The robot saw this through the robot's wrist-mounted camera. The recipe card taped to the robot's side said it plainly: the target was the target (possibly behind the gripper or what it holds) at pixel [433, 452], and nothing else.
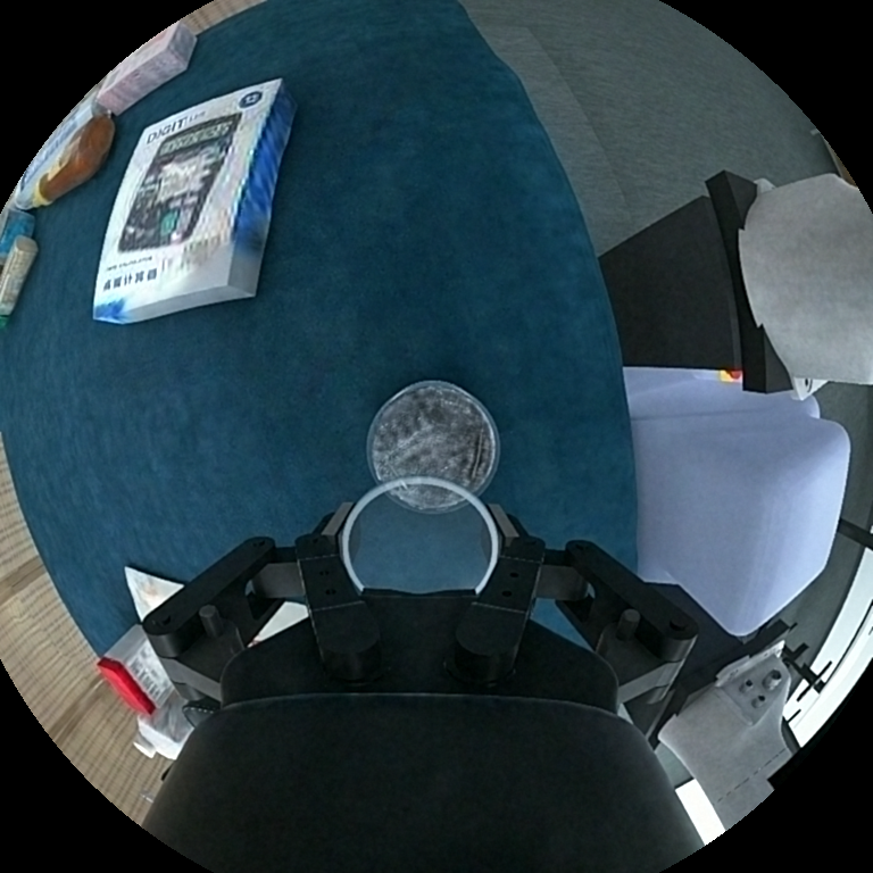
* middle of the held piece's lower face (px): (420, 545)
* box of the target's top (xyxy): [366, 383, 500, 514]
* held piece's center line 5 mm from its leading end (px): (420, 551)
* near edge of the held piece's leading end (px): (421, 472)
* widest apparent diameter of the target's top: 135 px
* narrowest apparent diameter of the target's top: 130 px
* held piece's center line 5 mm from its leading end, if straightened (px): (419, 552)
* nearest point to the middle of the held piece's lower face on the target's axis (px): (433, 466)
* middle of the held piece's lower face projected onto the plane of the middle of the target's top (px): (421, 521)
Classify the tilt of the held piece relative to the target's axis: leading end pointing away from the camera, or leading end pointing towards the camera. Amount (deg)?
5° away
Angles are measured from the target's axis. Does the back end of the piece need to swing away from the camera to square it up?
Yes
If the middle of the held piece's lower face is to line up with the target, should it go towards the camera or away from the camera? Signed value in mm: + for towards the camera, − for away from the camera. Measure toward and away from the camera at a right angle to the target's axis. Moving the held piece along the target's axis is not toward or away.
+33
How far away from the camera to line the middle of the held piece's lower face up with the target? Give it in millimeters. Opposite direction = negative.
-33
